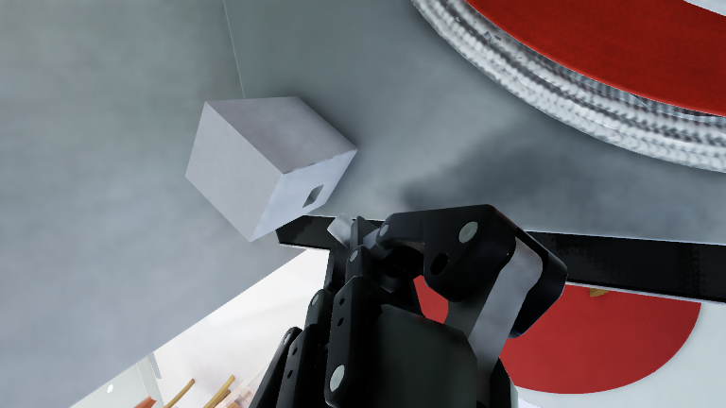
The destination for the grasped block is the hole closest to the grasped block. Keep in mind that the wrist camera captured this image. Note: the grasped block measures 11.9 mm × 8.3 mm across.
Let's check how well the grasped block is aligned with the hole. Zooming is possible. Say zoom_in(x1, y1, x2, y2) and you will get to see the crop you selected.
zoom_in(280, 150, 380, 250)
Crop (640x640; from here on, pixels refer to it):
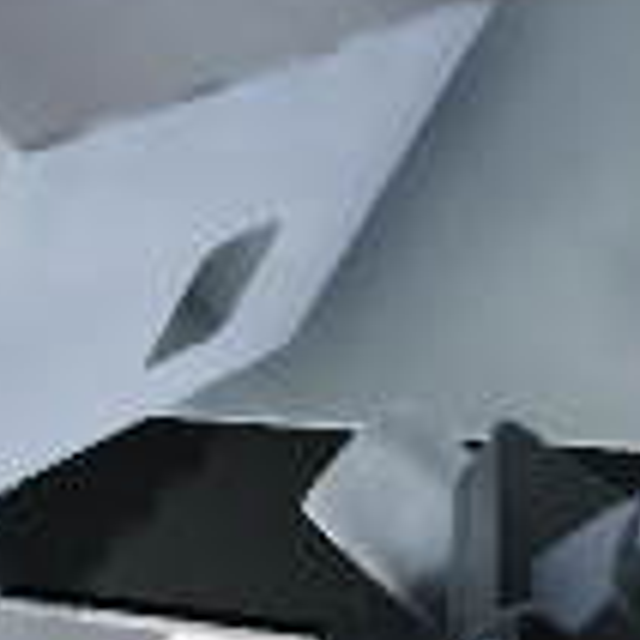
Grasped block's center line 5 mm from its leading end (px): (395, 488)
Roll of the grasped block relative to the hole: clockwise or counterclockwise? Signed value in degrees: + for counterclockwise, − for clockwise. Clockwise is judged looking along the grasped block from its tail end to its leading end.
-17
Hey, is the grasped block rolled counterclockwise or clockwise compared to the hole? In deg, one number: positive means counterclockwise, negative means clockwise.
-17
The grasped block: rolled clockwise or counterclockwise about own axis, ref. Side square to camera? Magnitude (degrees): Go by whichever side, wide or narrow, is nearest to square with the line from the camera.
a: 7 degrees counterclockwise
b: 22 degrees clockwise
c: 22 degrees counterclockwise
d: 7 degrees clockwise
c
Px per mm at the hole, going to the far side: 3.6
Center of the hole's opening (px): (215, 293)
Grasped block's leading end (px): (353, 448)
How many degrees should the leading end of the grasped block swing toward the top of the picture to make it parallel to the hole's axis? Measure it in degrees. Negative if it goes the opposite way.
0
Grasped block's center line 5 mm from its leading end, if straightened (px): (395, 488)
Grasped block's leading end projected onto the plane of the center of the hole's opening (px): (195, 301)
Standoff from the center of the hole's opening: 19 mm
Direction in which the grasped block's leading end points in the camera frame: [-0.73, -0.67, 0.17]
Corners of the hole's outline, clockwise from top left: (209, 247), (291, 212), (220, 334), (138, 374)
